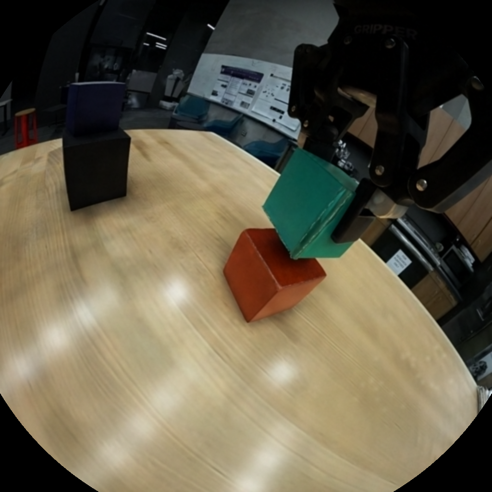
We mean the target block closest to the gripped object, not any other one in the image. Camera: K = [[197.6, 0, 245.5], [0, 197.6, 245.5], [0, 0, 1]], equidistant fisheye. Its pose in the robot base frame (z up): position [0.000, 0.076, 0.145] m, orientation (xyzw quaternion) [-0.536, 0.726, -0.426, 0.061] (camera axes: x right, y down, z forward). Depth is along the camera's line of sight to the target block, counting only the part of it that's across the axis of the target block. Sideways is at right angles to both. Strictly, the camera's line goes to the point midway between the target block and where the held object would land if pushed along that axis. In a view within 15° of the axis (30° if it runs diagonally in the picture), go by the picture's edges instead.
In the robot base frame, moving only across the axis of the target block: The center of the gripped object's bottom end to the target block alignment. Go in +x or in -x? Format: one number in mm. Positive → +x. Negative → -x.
0

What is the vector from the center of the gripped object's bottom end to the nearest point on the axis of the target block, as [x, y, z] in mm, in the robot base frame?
[-0.4, 0.3, 0.0]

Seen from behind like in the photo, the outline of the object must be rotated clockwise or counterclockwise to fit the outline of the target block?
counterclockwise

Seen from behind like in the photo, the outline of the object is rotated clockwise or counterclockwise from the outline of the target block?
clockwise

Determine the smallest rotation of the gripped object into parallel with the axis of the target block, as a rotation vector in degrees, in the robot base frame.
[-1, 1, 0]

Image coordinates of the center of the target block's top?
(288, 252)

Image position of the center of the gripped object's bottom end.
(301, 233)

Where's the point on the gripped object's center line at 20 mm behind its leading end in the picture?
(318, 209)

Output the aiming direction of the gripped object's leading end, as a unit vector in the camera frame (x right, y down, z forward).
[-0.39, 0.68, 0.62]

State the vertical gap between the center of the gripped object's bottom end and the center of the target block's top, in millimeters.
18

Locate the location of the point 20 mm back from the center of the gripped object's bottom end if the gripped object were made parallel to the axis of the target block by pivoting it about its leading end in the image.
(318, 209)

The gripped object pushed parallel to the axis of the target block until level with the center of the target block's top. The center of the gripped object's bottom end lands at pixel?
(288, 251)

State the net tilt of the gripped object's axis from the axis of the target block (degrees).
2
